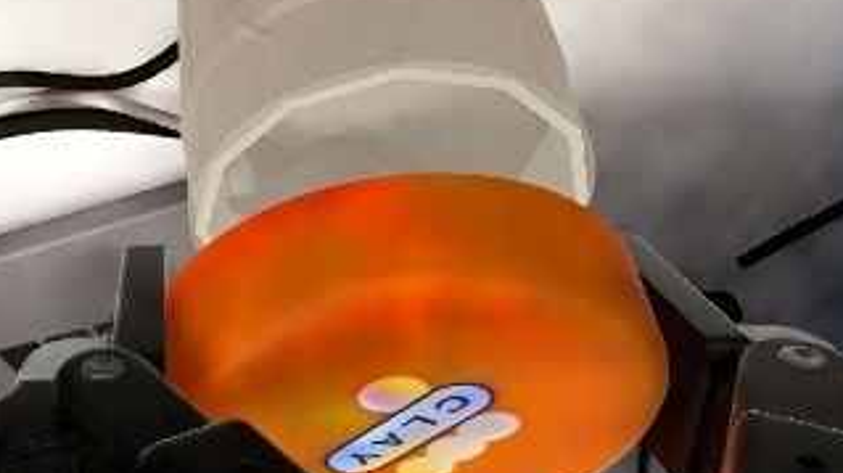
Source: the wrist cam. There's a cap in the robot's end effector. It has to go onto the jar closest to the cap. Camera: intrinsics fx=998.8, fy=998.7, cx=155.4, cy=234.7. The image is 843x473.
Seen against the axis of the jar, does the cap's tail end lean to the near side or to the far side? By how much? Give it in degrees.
Far side, 1°

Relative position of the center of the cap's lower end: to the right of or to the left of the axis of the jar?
Left

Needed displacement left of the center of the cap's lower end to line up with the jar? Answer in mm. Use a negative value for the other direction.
-3.4
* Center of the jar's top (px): (387, 214)
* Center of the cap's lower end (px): (387, 327)
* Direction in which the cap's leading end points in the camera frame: [-0.01, -0.78, 0.63]
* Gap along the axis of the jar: 22.1 mm
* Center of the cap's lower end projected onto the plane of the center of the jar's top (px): (367, 219)
